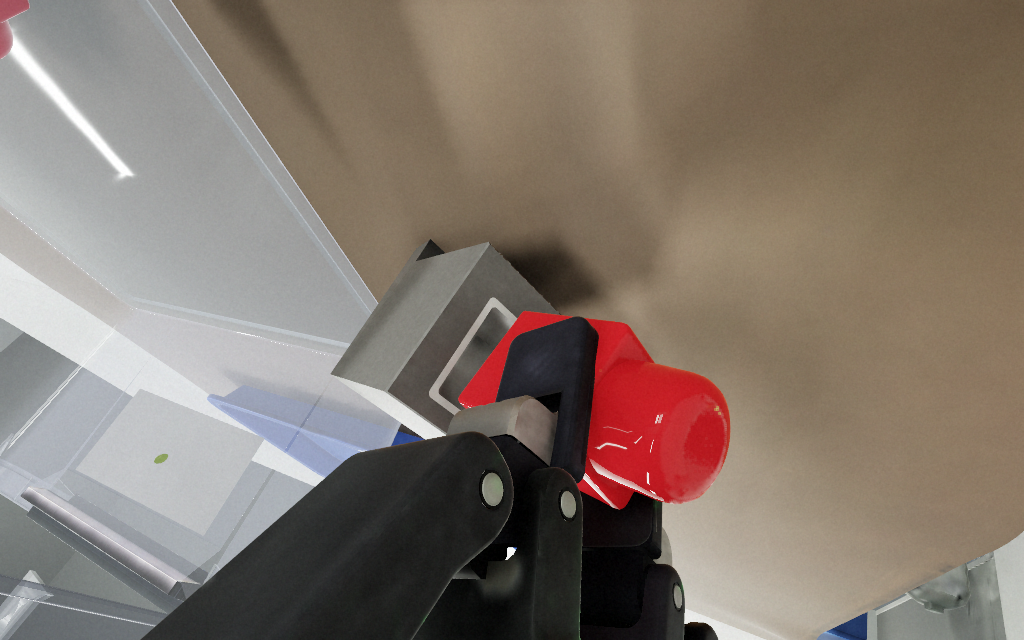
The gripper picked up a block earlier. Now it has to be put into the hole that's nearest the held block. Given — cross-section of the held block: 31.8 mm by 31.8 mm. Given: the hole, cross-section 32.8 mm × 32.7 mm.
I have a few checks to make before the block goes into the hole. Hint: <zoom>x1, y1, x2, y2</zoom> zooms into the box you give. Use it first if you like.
<zoom>340, 200, 760, 620</zoom>
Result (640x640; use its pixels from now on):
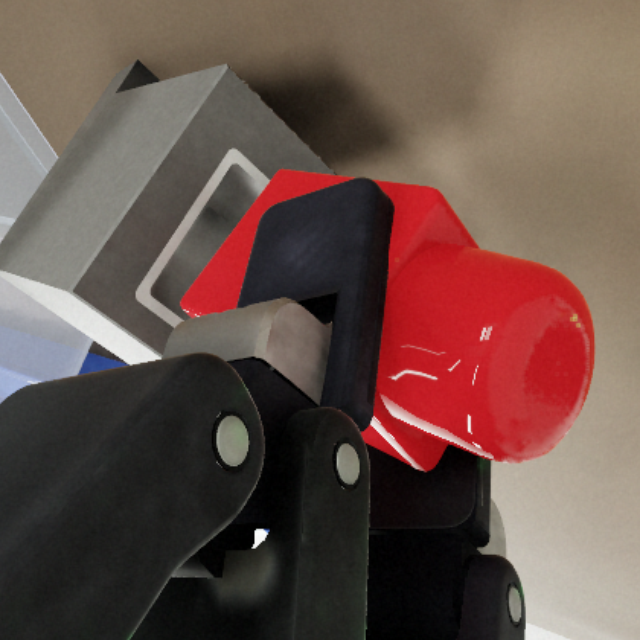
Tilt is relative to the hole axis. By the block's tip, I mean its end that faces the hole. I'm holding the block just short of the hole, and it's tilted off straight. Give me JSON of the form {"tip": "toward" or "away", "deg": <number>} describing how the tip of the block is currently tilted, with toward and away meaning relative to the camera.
{"tip": "toward", "deg": 4}
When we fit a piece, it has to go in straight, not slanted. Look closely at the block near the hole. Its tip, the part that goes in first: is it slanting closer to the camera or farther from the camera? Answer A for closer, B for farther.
A
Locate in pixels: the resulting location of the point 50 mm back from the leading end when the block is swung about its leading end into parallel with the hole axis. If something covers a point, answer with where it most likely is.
(499, 323)
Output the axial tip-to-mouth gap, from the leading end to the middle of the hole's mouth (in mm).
18 mm
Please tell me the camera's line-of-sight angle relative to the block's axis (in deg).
40 degrees
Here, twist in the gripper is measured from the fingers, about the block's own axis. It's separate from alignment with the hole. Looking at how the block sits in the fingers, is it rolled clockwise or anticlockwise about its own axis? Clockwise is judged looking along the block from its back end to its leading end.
Clockwise
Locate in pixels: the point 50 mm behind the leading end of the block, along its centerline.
(508, 358)
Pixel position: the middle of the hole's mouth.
(246, 269)
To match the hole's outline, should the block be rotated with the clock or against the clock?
against
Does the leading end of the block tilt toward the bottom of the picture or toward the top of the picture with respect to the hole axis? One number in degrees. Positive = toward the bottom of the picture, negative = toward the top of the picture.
-5
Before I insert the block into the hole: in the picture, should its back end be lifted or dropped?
Lifted
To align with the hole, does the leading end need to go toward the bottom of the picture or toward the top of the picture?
Up
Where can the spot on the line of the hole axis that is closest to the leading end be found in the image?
(297, 277)
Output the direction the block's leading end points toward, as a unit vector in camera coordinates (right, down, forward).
[-0.60, -0.09, 0.80]
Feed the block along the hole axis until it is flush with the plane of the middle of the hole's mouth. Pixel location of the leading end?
(230, 275)
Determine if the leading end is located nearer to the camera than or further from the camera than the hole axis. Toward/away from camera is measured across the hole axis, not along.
Nearer
